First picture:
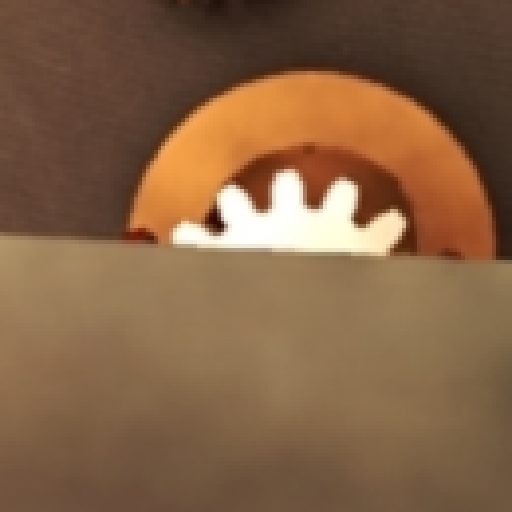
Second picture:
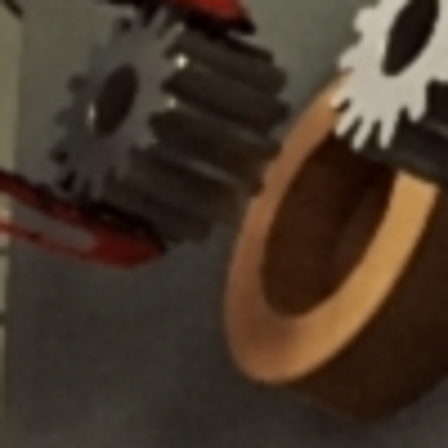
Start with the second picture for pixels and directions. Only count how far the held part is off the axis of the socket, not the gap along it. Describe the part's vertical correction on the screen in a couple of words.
Move it down
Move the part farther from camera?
No
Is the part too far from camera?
Yes
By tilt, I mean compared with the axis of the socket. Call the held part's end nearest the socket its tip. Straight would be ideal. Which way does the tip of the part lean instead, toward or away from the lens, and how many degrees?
Away from the lens, 8.6°
